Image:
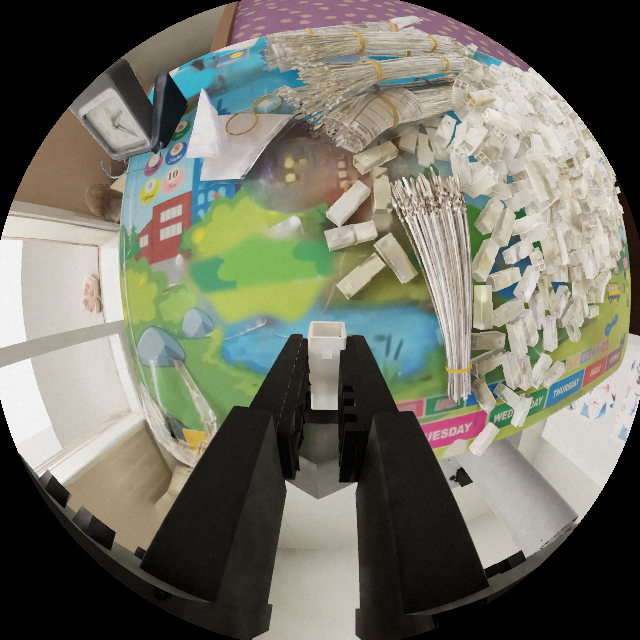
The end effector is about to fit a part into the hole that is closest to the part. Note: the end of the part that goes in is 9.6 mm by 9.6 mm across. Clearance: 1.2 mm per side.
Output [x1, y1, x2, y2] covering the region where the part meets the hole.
[230, 300, 400, 470]
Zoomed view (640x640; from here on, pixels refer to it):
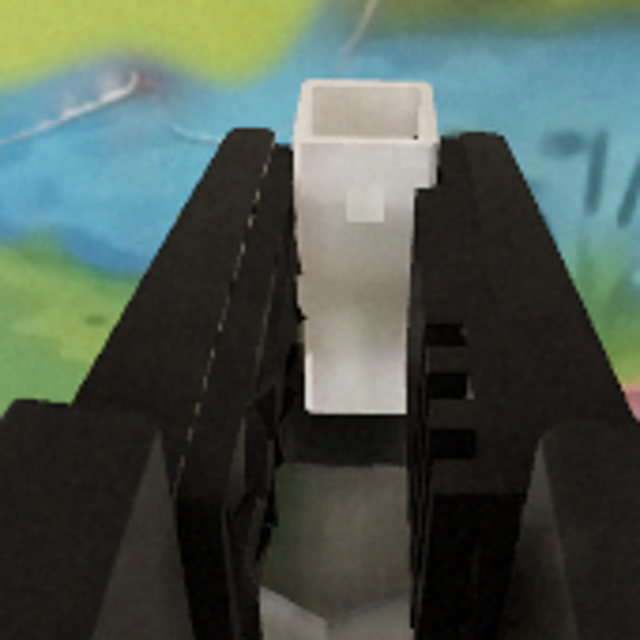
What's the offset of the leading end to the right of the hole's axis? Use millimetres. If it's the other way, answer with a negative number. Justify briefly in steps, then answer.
Leading end at (360, 376), hole at (342, 418)
Gap along the axis ≈ 5.4 mm
Pushed straight in, it lands at (359, 420)
Its miss has a component of 17.1 px to the right
Scale that way ≈ 11.08 px/mm
Offset = 17.1 / 11.08 = 1.5 mm
So: +1.5
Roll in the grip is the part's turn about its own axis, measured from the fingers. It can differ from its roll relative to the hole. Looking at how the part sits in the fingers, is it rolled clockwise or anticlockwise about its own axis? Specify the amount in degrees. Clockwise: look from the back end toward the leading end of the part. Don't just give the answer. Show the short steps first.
Across its leading end, its midline runs from (309, 375) to (410, 377)
Square in the fingers, that would run from (309, 374) to (410, 378)
So it's rolled about 1° anticlockwise
So: 1° anticlockwise
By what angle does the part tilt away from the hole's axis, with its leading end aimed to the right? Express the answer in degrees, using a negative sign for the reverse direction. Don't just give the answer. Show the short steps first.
Leading end at (360, 376)
20 mm back along its center line: (364, 182)
If it were straight, that would be at (360, 176)
The difference has a component of 4.3 px to the right
At about 13.54 px/mm, that's 4.3 / 13.54 = 0.3 mm
Its back end leans asin(0.3 / 20) = 1° that way, so its leading end points to the left
So: -1
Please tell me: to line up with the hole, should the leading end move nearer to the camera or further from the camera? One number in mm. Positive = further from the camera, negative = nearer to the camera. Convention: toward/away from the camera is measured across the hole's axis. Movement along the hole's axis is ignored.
+0.3
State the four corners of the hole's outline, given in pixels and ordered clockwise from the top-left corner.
(283, 372), (409, 375), (410, 468), (268, 463)
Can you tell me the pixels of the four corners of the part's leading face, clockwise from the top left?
(312, 341), (409, 343), (412, 414), (305, 412)
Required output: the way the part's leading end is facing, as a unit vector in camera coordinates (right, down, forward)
[0.00, 0.91, 0.42]
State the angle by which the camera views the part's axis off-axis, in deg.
45
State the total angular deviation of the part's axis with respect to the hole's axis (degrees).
3
